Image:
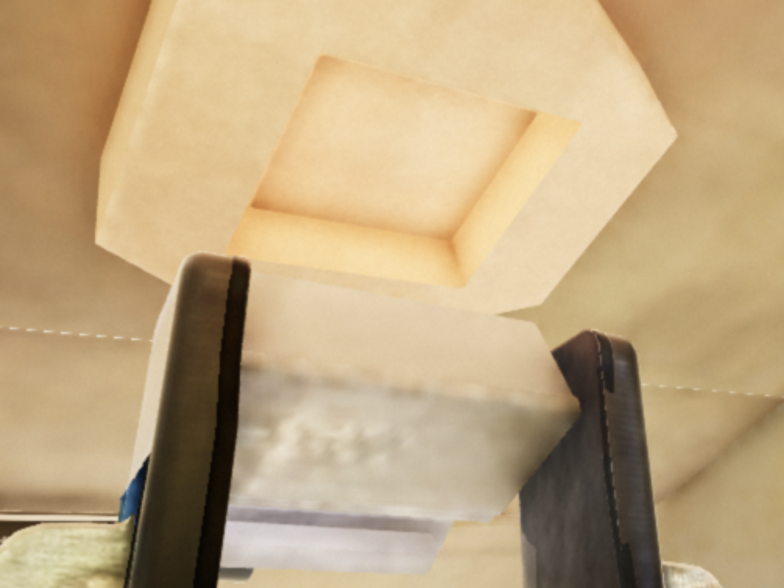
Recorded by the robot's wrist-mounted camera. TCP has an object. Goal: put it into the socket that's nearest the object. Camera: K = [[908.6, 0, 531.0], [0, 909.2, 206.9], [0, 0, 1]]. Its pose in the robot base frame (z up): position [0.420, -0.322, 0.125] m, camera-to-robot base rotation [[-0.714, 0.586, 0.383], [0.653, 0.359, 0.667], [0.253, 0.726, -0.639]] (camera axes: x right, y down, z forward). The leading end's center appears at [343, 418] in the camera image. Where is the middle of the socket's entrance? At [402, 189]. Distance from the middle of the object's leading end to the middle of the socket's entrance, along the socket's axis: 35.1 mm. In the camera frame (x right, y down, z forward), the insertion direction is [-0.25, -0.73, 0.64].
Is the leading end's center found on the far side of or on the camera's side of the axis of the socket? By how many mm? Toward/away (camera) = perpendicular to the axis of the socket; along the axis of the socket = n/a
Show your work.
Leading end at [343, 418], socket at [402, 189]
Gap along the axis ≈ 35.1 mm
Pushed straight in, it lands at [317, 230]
Its miss has a component of 25.7 px away from the camera
Scale that way ≈ 4.16 px/mm
Offset = 25.7 / 4.16 = 6.2 mm
So: 6.2 mm to the far side

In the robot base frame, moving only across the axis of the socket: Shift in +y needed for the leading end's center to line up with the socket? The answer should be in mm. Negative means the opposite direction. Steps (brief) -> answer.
Move right ≈ 14.6 mm, along [-0.72, 0.69, 0.00]
Move away from the camera ≈ -6.2 mm, along [0.69, 0.72, 0.00]
y: 14.6 × 0.69 + -6.2 × 0.72 = 5.6 mm
So: +5.6

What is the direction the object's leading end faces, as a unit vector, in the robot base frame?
[0.26, 0.19, -0.95]

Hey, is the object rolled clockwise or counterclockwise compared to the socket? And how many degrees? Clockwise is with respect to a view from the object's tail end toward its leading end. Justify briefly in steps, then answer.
Across its leading end, its midline runs from [181, 399] to [482, 435]
Matched to the socket, that would run from [182, 397] to [481, 437]
So it's rolled about 1° counterclockwise
So: 1° counterclockwise

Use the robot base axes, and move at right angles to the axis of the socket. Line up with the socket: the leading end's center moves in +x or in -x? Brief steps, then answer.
Move right ≈ 14.6 mm, along [-0.72, 0.69, 0.00]
Move away from the camera ≈ -6.2 mm, along [0.69, 0.72, 0.00]
x: 14.6 × -0.72 + -6.2 × 0.69 = -14.8 mm
So: -x

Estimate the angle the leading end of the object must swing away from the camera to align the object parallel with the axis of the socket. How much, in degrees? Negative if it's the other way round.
-18

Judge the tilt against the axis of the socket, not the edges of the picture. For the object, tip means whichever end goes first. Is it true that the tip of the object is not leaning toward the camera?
Yes

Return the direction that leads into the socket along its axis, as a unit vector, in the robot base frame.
[0.00, 0.00, -1.00]

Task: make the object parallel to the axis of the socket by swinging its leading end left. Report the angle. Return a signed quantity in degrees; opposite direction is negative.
-3

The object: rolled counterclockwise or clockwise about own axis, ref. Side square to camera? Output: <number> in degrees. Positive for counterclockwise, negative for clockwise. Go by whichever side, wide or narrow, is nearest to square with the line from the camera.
-26

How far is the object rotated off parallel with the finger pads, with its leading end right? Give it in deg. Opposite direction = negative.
+1

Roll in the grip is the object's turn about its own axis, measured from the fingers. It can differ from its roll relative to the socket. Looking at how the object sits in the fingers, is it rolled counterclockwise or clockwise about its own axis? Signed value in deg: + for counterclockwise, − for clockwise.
+1

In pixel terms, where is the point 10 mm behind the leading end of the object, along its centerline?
[353, 470]

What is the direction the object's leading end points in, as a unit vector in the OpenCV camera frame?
[-0.30, -0.47, 0.83]

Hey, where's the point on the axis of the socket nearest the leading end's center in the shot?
[444, 373]

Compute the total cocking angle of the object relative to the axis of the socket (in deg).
18
